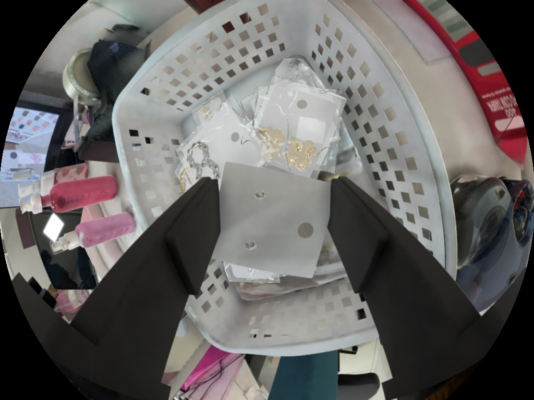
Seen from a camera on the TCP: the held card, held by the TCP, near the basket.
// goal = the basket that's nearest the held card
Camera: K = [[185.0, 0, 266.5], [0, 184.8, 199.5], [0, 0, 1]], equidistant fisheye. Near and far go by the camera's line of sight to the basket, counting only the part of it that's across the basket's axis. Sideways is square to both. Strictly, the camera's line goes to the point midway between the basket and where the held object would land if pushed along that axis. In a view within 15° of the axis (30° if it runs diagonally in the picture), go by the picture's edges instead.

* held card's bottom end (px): [271, 223]
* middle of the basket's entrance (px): [246, 179]
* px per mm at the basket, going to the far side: 1.9
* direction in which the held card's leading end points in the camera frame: [0.03, -0.08, 1.00]
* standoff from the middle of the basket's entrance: 12.0 mm
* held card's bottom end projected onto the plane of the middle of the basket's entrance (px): [277, 216]

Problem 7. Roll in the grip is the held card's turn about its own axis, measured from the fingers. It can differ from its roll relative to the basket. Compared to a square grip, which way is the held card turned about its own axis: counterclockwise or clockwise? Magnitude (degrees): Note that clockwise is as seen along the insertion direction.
12° clockwise

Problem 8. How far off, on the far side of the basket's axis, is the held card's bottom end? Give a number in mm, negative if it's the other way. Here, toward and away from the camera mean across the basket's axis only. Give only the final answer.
-4.9

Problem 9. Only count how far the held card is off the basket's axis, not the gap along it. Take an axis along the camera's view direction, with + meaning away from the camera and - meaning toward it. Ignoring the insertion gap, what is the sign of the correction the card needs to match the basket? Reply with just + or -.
+

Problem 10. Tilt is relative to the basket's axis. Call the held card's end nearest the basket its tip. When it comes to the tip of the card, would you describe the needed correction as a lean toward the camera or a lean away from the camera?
Toward
